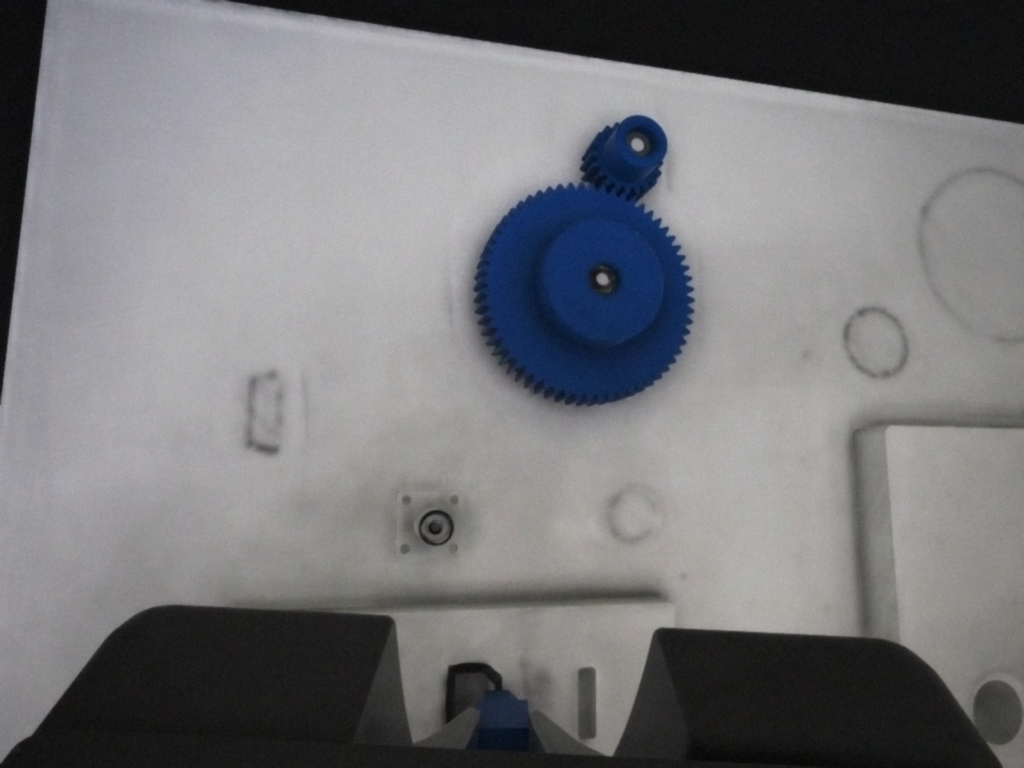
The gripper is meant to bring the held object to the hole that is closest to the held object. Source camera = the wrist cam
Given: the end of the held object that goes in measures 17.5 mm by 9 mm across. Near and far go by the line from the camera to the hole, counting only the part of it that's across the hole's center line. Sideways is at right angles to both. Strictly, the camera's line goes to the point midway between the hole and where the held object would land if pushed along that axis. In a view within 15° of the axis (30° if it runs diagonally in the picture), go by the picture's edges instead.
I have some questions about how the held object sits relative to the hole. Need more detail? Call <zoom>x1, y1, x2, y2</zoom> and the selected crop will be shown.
<zoom>430, 598, 600, 768</zoom>
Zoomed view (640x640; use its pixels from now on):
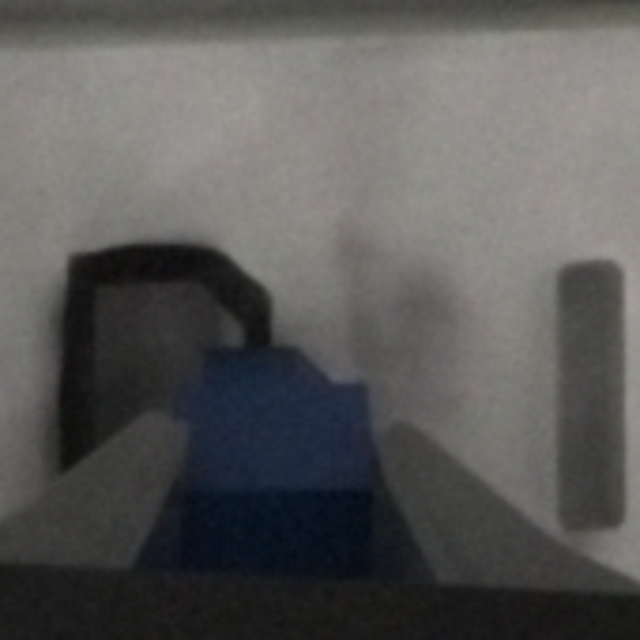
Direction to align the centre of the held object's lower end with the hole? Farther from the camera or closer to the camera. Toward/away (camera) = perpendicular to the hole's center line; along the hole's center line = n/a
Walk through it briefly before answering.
Leading end at (275, 486), hole at (169, 431)
Gap along the axis ≈ 2.5 mm
Pushed straight in, it lands at (267, 473)
Its miss has a component of 91.6 px farther from the camera
Scale that way ≈ 15.43 px/mm
Offset = 91.6 / 15.43 = 5.9 mm
Answer: Closer
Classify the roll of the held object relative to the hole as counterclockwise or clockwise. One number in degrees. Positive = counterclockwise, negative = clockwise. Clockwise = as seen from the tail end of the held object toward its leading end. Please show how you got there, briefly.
Across its leading end, its midline runs from (205, 487) to (345, 485)
Matched to the hole, that would run from (205, 485) to (345, 487)
So it's rolled about 1° counterclockwise
Answer: +1
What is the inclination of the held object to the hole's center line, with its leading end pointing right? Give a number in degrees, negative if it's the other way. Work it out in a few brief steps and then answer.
Leading end at (275, 486)
10 mm back along its center line: (274, 558)
If it were straight, that would be at (310, 545)
The difference has a component of 39.0 px left
At about 17.25 px/mm, that's 39.0 / 17.25 = 2.3 mm
Its tail end leans asin(2.3 / 10) = 13° that way, so its leading end points right
Answer: +13
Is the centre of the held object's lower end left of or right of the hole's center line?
Right
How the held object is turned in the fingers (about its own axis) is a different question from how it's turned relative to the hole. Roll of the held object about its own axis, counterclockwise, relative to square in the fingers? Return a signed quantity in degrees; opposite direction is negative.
+3
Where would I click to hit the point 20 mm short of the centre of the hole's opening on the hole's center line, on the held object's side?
(230, 547)
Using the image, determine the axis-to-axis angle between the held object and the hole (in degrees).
13°
